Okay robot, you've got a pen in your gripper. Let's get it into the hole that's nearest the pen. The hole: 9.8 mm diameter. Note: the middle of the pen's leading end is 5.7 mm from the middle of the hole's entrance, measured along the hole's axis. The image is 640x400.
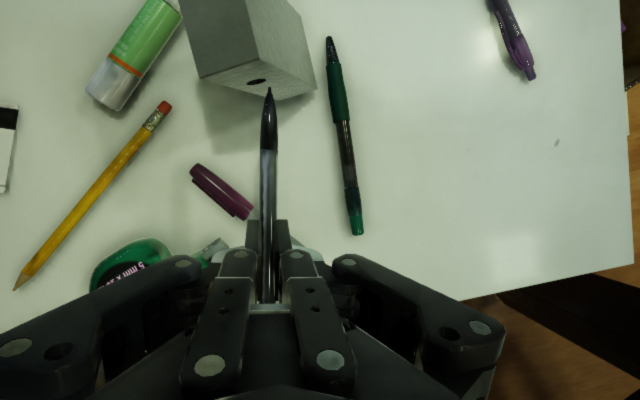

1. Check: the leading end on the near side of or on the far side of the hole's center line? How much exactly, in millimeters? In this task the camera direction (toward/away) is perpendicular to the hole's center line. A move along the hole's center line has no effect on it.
9 mm to the near side

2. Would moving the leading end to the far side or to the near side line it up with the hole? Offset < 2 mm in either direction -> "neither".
far side

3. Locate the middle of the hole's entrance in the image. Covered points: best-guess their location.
[256, 82]

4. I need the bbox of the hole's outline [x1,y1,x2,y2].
[246, 78, 266, 85]

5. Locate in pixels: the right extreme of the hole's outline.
[266, 79]

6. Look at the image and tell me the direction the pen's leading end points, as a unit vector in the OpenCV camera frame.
[0.03, -0.99, -0.10]

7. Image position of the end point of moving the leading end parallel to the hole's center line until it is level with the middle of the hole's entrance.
[266, 74]

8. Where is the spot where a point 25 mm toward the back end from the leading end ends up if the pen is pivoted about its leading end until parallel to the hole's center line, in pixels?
[283, 140]
